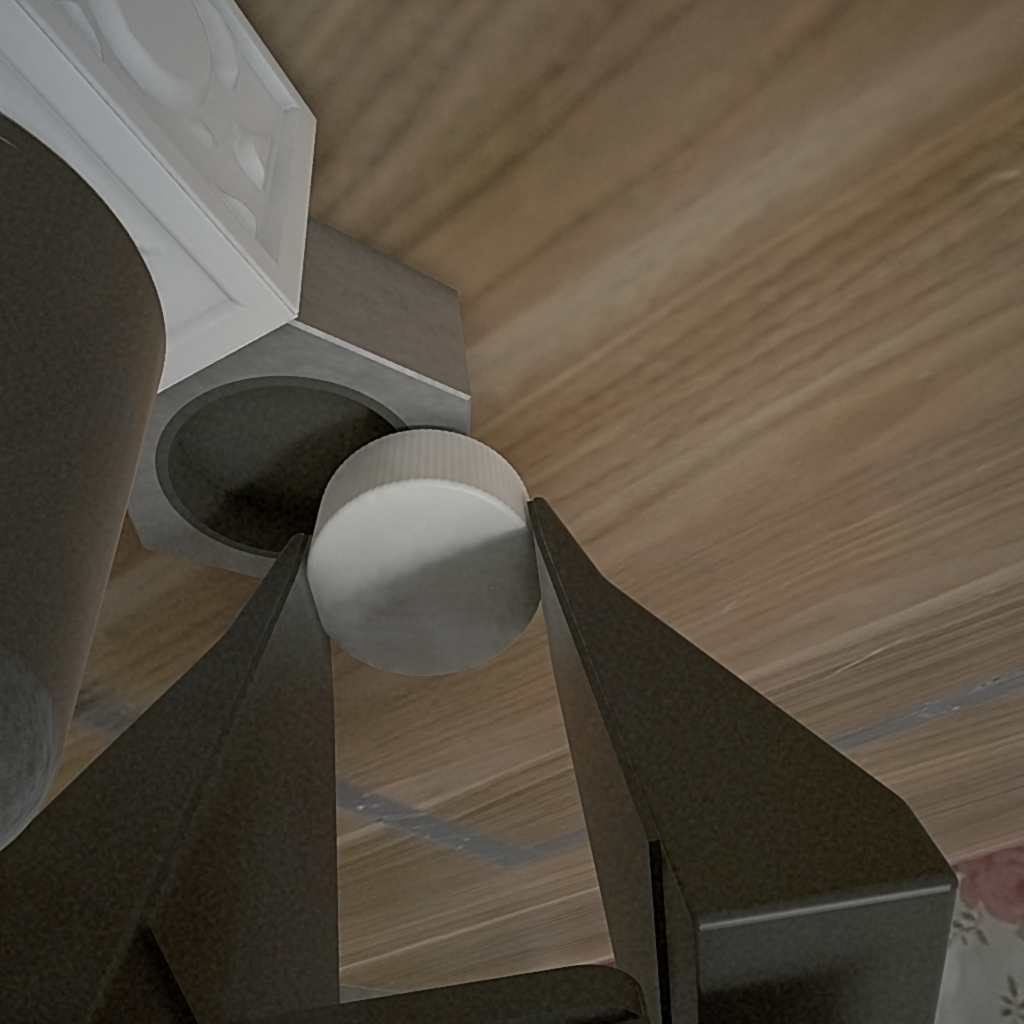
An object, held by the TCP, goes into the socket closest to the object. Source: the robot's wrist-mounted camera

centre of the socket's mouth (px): (296, 479)
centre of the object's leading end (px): (427, 526)
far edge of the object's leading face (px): (420, 611)
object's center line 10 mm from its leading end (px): (426, 557)
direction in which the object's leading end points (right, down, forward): [-0.08, -0.49, 0.87]
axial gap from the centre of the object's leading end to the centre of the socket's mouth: 8.1 mm
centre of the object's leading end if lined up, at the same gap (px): (293, 513)
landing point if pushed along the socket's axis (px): (425, 492)
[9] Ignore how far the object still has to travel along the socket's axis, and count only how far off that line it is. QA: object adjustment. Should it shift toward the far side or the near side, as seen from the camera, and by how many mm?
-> Near side, 3.2 mm
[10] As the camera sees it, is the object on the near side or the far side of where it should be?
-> the far side
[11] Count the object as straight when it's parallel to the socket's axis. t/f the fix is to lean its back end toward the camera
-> false
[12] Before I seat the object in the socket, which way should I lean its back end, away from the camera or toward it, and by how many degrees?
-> Away from the camera, by 19 degrees.
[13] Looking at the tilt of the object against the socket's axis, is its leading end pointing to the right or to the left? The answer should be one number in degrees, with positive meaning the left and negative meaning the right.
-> -4
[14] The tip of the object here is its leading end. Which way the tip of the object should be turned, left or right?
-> It should be turned to the left.
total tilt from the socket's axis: 19°
